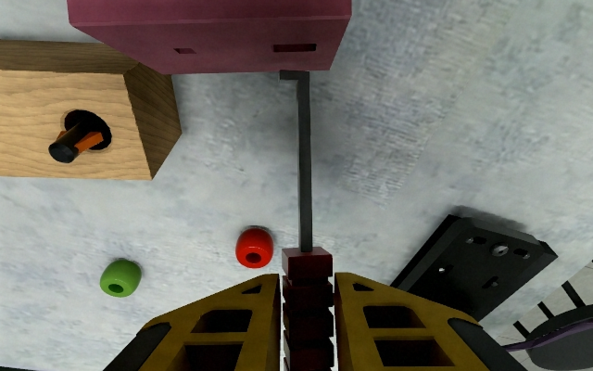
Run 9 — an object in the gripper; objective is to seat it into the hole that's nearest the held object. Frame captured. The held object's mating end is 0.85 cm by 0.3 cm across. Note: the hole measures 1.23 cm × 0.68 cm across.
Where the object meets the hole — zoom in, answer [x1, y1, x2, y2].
[210, 20, 390, 200]
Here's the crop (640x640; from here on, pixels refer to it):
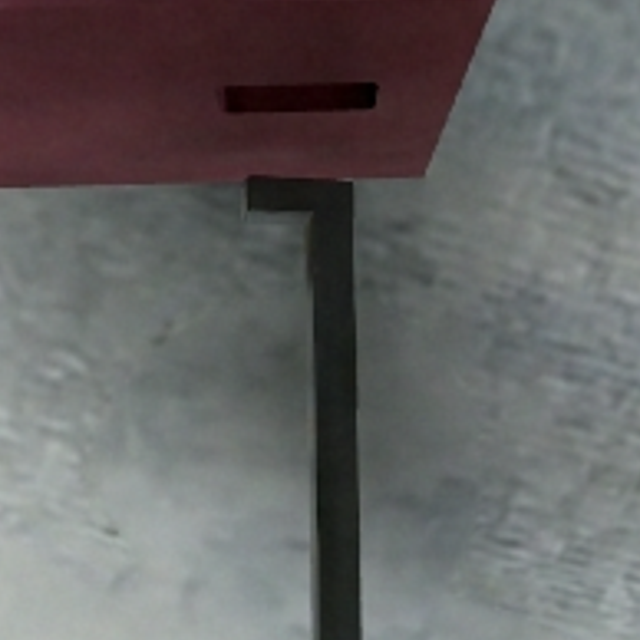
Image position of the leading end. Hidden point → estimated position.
x=297, y=183
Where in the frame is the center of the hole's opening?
x=296, y=98
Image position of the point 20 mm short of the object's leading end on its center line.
x=301, y=439
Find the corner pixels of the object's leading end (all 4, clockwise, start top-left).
x=246, y=173, x=354, y=179, x=346, y=192, x=240, y=187
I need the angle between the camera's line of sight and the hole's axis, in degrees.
74 degrees
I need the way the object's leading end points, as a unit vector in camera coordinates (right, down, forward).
[-0.02, -1.00, 0.00]
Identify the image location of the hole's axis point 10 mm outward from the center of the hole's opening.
x=299, y=232
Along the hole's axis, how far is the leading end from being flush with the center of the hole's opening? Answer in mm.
6.3 mm
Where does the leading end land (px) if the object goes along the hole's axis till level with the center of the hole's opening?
x=295, y=99
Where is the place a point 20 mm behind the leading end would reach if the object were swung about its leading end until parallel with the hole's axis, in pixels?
x=303, y=441
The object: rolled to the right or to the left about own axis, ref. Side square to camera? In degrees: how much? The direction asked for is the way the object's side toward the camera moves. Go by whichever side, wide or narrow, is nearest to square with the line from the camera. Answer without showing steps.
Right, 11 degrees
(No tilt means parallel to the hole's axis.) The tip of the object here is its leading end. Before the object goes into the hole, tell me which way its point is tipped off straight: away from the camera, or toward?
Away
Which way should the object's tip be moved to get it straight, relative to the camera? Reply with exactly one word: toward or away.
toward
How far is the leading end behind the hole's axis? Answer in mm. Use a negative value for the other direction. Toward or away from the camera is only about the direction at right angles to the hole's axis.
0.1
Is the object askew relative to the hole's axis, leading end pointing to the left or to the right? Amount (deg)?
0 degrees
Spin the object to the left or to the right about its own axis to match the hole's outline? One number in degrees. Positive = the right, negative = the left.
-11
